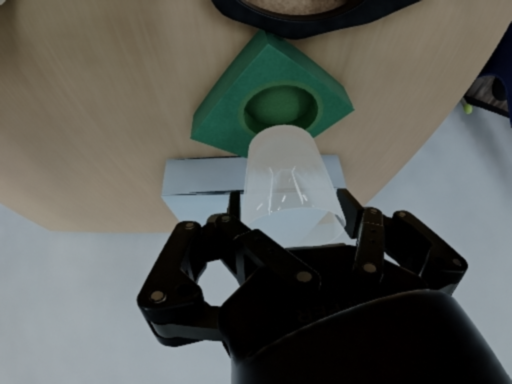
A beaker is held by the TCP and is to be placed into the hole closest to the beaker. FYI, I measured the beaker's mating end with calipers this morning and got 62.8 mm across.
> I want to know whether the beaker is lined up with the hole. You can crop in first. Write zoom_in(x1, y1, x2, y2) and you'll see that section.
zoom_in(160, 40, 380, 260)
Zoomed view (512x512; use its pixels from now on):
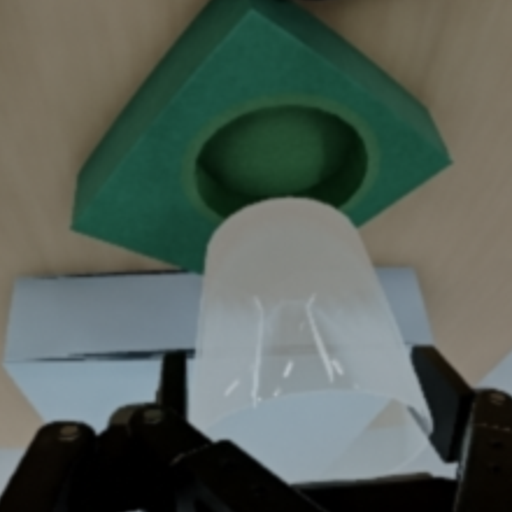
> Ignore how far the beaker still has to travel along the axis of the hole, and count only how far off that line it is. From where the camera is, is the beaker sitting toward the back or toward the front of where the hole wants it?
back
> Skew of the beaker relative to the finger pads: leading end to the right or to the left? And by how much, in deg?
Right, 1.2°
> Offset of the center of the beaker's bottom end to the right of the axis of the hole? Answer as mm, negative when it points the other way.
-4.7
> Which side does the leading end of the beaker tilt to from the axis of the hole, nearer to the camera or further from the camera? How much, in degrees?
Further, 9.7°
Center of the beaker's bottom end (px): (284, 259)
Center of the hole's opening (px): (282, 173)
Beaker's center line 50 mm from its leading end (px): (299, 368)
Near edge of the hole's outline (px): (270, 106)
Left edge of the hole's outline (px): (195, 189)
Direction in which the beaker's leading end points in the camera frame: [-0.03, -0.82, 0.58]
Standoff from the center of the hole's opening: 24.5 mm
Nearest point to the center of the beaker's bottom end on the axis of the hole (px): (291, 222)
